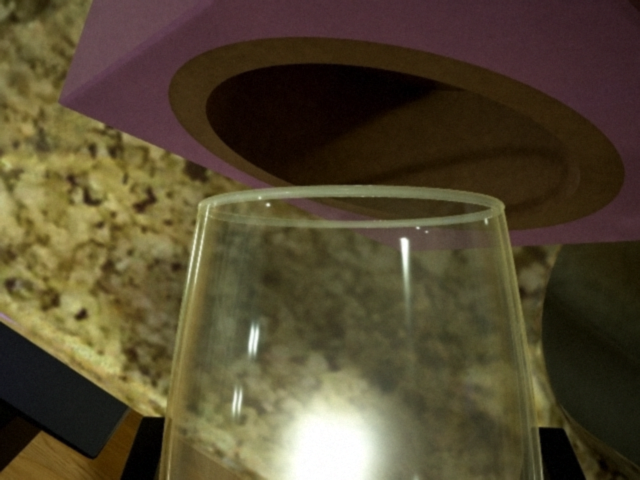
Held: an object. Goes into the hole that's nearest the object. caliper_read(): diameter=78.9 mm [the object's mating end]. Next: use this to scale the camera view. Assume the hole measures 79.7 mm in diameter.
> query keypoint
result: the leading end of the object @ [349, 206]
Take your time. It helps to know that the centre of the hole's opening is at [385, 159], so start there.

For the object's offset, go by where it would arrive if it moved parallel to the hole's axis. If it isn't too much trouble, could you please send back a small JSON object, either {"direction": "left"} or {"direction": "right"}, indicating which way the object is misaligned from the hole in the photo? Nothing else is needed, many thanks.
{"direction": "left"}

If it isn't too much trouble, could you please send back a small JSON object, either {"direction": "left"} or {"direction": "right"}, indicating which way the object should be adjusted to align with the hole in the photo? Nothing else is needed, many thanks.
{"direction": "right"}

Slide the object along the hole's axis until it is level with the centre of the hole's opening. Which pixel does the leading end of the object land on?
[358, 169]

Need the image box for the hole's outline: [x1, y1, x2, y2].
[205, 63, 580, 220]

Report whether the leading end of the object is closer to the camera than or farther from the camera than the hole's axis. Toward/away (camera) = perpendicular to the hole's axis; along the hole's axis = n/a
farther

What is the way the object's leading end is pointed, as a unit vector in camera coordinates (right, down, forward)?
[0.00, -1.00, 0.07]

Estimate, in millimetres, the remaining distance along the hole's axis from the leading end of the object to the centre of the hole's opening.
9.3 mm

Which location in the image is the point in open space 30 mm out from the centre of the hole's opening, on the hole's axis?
[355, 292]

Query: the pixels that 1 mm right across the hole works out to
4.6

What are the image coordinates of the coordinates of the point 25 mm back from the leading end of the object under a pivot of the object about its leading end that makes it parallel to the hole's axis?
[325, 313]

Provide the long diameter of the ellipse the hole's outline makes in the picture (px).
380

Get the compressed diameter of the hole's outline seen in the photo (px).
139

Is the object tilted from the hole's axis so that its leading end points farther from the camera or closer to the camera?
closer

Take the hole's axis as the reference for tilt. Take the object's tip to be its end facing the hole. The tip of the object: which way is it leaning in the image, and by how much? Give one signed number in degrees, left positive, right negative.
13°

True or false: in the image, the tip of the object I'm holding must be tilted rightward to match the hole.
True
